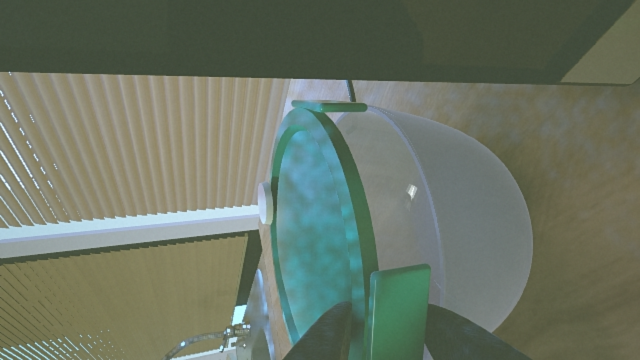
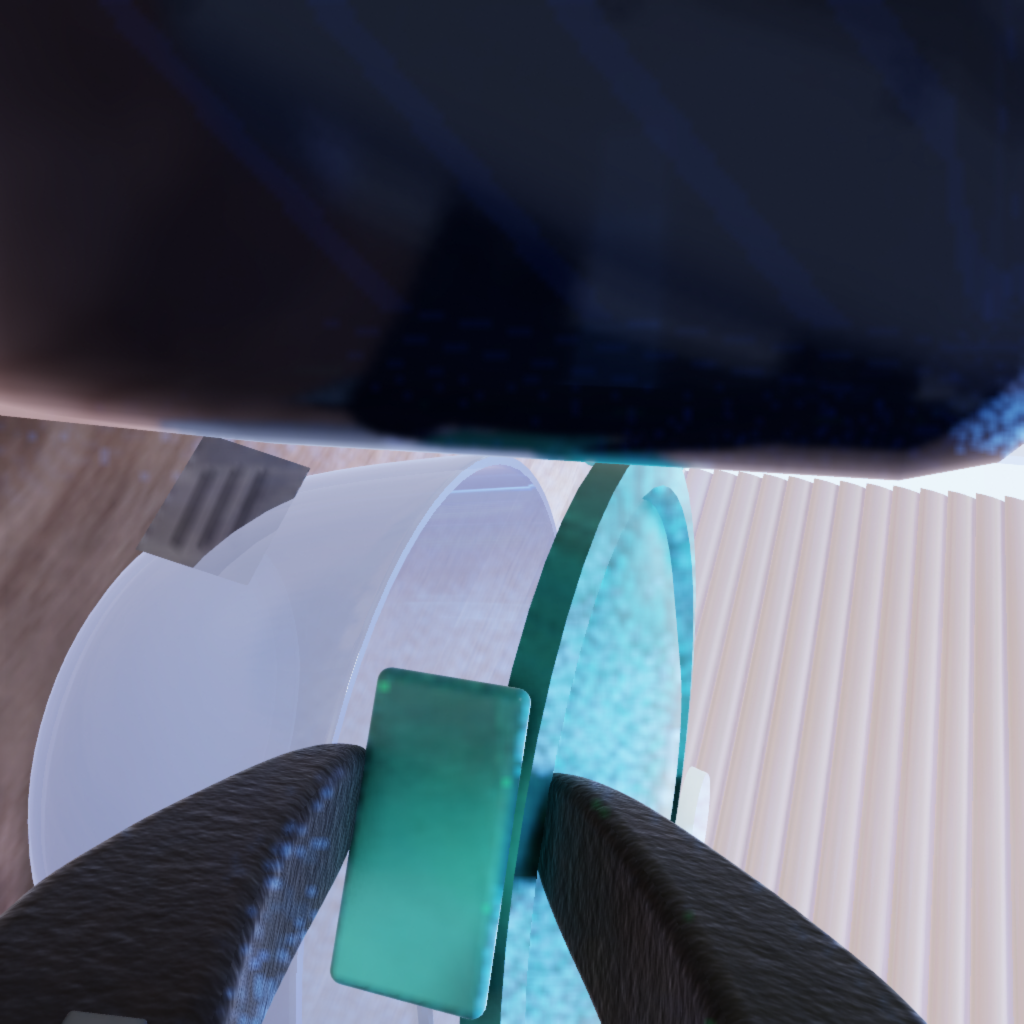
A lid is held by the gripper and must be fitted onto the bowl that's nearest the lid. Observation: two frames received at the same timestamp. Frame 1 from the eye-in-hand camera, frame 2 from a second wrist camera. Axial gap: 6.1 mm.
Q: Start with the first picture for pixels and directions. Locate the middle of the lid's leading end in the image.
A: [343, 243]
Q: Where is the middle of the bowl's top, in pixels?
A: [359, 239]
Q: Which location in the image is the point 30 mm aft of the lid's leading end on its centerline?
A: [289, 250]
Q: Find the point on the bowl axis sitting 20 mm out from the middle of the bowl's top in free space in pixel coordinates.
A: [323, 244]
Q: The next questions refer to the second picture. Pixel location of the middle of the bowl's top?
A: [469, 798]
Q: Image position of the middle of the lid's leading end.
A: [510, 783]
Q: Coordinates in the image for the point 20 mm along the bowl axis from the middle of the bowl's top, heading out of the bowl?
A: [565, 818]
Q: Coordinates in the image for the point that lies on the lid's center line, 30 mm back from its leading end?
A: [655, 811]
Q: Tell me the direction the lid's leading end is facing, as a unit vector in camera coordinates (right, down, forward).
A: [-0.94, -0.11, 0.32]
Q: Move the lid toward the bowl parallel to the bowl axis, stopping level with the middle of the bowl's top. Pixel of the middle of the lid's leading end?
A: [482, 777]
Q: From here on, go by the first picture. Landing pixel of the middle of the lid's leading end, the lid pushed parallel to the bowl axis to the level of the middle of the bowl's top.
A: [354, 242]
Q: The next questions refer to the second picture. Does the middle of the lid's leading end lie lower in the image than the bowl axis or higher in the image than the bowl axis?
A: Higher
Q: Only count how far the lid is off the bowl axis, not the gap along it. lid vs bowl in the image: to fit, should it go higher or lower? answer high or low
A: low
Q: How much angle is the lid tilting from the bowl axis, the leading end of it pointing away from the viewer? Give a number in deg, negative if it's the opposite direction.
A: 1
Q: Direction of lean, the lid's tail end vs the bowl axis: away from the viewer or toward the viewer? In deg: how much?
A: Toward, 1 degree
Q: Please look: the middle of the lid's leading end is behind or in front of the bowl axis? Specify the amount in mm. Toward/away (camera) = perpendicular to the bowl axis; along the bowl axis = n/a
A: Behind, 5.6 mm
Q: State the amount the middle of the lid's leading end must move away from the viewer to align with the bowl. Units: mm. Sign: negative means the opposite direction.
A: -5.6
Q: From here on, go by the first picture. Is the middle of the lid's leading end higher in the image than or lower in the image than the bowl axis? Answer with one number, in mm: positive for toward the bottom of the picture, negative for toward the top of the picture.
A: 0.8
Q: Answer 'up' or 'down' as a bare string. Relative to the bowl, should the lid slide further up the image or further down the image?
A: up
